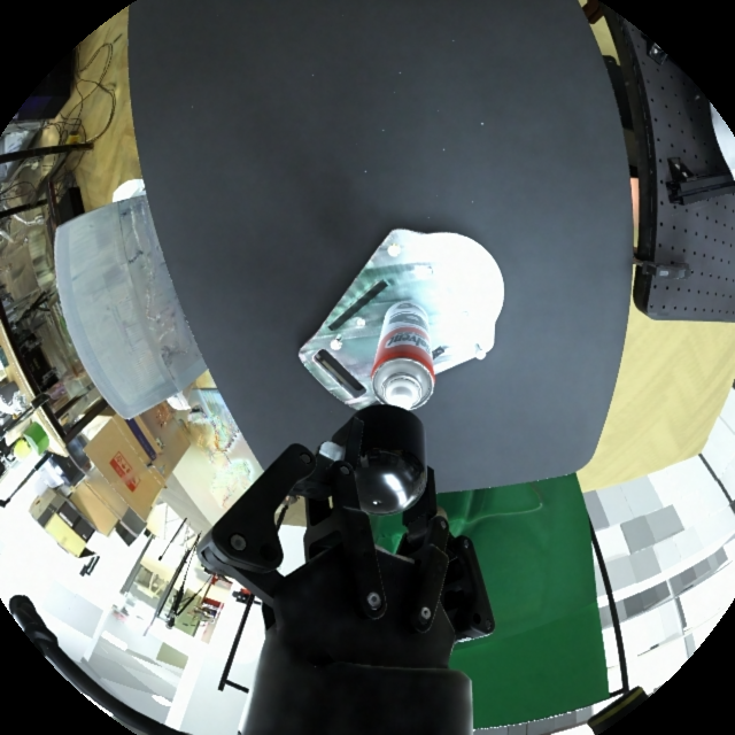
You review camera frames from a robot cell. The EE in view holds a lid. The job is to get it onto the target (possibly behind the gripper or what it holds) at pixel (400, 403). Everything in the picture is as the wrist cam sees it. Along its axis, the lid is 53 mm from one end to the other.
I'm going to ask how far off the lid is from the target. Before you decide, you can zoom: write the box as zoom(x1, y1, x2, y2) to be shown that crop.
zoom(320, 370, 480, 530)
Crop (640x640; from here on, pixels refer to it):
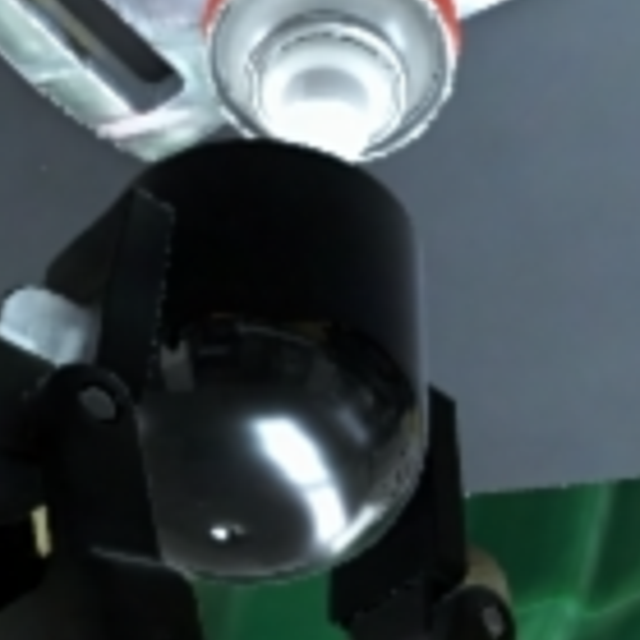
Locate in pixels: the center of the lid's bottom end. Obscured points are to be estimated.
(260, 268)
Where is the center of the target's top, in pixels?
(322, 135)
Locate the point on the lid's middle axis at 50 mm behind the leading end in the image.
(230, 517)
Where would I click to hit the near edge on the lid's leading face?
(272, 137)
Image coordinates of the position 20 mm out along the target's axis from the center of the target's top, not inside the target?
(317, 206)
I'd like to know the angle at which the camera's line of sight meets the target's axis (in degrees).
37 degrees
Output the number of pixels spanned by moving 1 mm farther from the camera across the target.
4.3
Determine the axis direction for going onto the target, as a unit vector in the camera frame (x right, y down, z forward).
[0.14, -0.50, 0.85]
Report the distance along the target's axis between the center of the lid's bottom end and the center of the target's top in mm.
34 mm
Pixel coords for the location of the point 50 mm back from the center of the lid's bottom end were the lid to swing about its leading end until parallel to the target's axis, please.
(223, 522)
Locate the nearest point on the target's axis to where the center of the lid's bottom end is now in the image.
(312, 264)
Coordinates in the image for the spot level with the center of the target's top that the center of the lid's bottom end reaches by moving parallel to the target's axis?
(277, 140)
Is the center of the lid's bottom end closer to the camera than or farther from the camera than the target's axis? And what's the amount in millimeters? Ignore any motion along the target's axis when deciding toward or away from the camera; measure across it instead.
Farther, 2 mm
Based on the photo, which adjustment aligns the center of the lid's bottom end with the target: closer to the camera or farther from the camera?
Closer
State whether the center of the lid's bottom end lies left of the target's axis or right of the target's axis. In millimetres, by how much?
Left, 8 mm
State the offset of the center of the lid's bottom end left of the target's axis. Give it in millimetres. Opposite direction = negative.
8
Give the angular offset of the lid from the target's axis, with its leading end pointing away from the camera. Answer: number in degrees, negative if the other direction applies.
2
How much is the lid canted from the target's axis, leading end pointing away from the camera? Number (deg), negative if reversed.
2
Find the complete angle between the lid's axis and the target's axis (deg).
2 degrees
